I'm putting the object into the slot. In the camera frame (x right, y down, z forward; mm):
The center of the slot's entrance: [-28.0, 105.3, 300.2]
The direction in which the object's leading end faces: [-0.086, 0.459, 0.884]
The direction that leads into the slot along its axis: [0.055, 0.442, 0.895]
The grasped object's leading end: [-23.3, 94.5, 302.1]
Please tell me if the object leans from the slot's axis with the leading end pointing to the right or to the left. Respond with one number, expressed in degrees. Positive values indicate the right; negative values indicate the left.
-8

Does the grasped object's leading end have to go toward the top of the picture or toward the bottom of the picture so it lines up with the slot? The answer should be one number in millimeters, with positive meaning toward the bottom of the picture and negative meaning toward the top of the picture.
10.6

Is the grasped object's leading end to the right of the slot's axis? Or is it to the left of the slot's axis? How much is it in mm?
4.8 mm right

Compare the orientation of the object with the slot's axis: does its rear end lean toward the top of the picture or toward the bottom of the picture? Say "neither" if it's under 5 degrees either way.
neither
